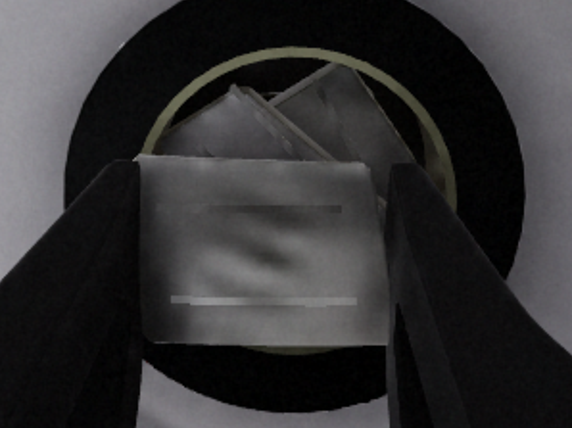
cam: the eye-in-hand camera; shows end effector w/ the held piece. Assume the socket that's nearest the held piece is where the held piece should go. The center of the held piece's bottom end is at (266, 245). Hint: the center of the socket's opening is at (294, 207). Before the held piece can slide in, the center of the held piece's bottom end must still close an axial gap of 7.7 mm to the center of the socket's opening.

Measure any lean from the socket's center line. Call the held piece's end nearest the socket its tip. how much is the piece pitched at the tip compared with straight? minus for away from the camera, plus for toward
-13°
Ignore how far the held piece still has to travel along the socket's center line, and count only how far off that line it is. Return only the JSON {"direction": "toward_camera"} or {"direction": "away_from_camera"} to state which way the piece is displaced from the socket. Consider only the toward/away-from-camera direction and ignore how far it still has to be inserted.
{"direction": "away_from_camera"}
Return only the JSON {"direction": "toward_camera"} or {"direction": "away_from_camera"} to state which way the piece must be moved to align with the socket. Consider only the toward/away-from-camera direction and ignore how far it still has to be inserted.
{"direction": "toward_camera"}
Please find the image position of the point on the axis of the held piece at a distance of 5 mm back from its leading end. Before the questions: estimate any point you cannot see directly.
(265, 249)
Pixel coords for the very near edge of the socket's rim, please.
(301, 56)
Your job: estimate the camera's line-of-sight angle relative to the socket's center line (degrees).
16 degrees
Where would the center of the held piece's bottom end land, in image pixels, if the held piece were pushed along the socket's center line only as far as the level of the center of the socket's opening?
(268, 226)
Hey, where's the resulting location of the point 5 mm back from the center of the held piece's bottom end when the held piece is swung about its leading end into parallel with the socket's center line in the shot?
(265, 259)
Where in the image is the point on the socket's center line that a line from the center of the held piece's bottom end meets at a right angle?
(294, 226)
